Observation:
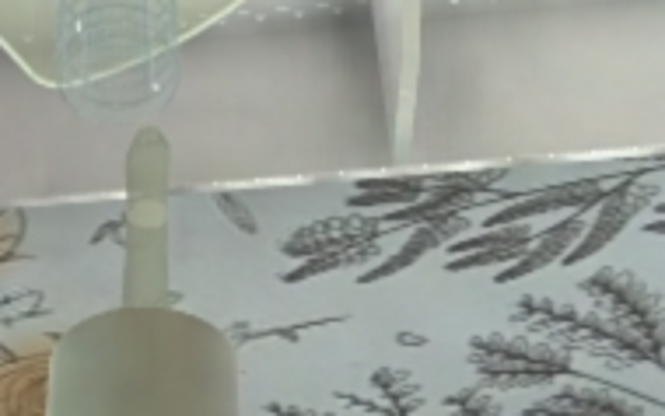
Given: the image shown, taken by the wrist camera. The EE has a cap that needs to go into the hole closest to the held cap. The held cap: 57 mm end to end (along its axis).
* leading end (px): [147, 133]
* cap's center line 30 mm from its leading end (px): [144, 395]
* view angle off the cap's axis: 44°
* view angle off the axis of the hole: 40°
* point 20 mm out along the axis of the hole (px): [118, 236]
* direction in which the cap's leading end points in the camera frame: [0.02, -0.73, 0.68]
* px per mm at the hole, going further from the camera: 8.4
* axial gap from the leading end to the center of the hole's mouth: 0.4 cm
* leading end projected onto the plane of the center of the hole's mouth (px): [147, 105]
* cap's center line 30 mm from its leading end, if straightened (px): [153, 384]
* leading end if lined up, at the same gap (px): [118, 111]
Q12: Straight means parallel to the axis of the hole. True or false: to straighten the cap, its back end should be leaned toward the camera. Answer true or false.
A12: true
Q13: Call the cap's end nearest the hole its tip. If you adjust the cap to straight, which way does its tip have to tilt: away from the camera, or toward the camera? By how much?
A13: Away from the camera, 3 degrees
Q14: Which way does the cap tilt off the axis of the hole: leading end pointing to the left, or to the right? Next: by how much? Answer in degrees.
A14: right, 1°
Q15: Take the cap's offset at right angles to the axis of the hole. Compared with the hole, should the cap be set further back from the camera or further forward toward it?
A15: Further forward
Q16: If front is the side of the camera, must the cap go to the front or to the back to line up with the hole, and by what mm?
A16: To the front, 3 mm.
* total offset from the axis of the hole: 0.4 cm
